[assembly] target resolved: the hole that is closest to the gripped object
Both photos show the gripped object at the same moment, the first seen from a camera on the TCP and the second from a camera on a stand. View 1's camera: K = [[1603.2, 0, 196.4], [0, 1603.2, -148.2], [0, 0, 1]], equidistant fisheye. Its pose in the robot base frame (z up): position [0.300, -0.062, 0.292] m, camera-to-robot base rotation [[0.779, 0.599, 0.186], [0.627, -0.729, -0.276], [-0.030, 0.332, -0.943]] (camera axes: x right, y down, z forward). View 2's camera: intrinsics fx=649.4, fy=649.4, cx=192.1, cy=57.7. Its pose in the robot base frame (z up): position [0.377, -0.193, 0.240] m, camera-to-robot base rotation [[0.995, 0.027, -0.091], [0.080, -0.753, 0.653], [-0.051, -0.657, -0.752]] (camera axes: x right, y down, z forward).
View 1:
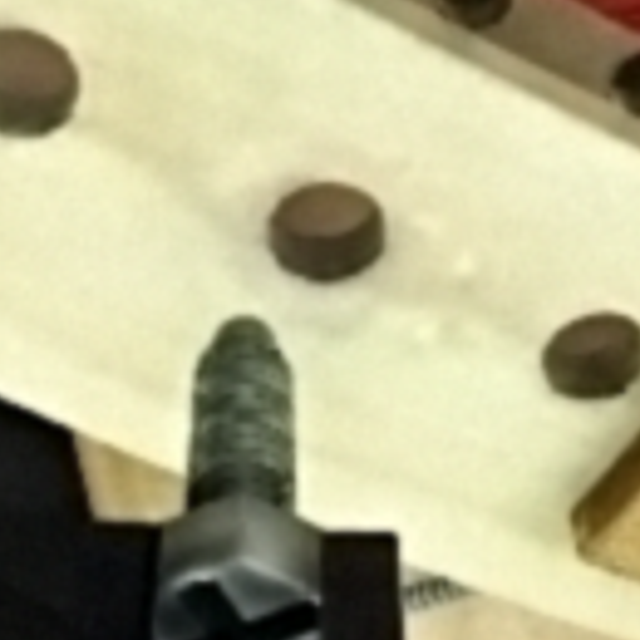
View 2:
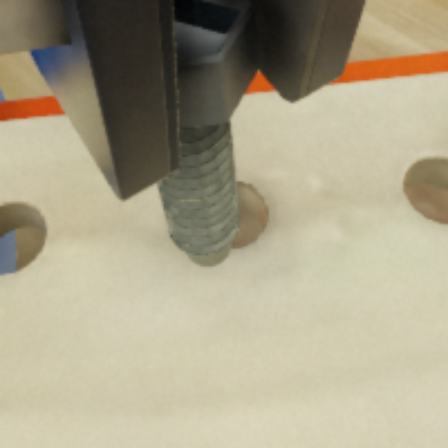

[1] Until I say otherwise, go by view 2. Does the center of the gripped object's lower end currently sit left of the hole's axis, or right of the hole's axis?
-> left
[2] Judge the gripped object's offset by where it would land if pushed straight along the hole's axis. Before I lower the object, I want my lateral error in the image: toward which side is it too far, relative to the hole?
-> The left.
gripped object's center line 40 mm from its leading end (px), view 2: (179, 77)
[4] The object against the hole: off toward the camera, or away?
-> toward the camera
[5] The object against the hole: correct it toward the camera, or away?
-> away
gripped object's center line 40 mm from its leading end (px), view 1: (238, 562)
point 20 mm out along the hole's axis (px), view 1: (333, 334)
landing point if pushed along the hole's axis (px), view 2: (210, 274)
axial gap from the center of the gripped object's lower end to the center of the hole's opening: 10.8 mm
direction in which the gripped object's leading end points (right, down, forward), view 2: [0.10, 0.70, 0.71]
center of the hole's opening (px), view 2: (228, 211)
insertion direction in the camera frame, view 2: [0.05, 0.66, 0.75]
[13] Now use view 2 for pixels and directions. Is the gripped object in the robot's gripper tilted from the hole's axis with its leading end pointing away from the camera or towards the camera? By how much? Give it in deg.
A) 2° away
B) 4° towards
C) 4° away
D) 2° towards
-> B
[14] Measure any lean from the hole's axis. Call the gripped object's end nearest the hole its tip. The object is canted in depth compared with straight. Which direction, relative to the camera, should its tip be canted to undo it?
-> Away from the camera
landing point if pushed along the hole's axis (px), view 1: (244, 287)
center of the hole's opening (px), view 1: (326, 234)
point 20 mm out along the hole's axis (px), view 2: (227, 152)
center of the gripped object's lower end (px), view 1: (244, 340)
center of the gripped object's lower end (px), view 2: (208, 247)
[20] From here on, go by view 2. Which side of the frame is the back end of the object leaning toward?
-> Left
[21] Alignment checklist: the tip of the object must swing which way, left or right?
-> left
